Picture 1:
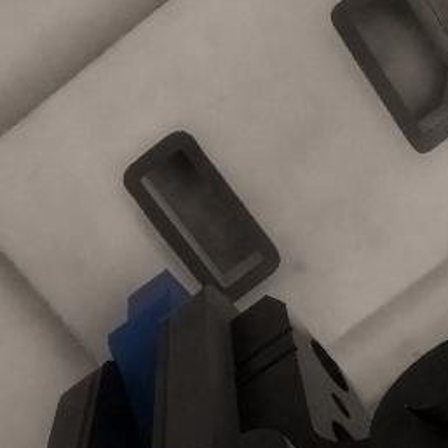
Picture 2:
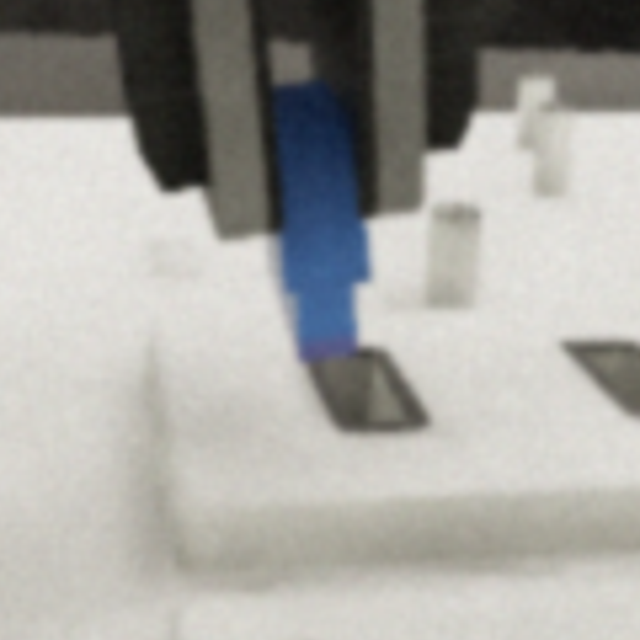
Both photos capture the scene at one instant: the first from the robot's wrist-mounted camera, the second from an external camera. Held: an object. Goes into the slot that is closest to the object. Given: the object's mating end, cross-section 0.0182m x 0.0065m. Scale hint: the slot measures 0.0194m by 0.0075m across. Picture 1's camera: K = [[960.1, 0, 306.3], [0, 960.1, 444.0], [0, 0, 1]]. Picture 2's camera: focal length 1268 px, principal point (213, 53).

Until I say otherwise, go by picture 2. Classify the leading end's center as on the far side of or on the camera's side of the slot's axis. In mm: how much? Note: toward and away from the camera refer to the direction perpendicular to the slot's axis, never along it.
camera's side, 10.4 mm
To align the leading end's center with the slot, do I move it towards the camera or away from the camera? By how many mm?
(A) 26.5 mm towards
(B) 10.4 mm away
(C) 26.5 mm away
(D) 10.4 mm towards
B
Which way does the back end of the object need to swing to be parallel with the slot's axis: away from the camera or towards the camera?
away
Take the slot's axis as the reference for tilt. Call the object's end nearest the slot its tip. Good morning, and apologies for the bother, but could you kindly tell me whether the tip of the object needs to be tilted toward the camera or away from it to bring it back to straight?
Toward
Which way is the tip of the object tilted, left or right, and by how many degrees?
Right, 4 degrees
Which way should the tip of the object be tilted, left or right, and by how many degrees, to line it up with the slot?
Left, 4 degrees
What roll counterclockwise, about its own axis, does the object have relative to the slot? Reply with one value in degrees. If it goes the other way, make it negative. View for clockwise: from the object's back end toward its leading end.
1
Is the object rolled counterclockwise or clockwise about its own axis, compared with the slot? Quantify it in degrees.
counterclockwise, 1 degree
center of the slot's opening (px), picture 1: (203, 220)
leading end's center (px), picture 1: (192, 330)
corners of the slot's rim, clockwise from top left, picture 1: (138, 180), (180, 146), (265, 259), (224, 291)
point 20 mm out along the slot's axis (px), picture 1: (204, 245)
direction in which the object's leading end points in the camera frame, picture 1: [-0.14, -0.59, 0.79]
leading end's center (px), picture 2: (310, 309)
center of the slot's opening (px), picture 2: (362, 386)
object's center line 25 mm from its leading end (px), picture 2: (300, 115)
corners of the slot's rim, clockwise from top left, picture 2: (317, 355), (373, 353), (413, 421), (350, 423)
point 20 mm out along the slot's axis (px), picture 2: (369, 231)
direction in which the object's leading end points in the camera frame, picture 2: [0.08, 0.91, 0.41]
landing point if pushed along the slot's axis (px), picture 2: (306, 421)
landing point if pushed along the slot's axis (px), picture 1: (193, 306)
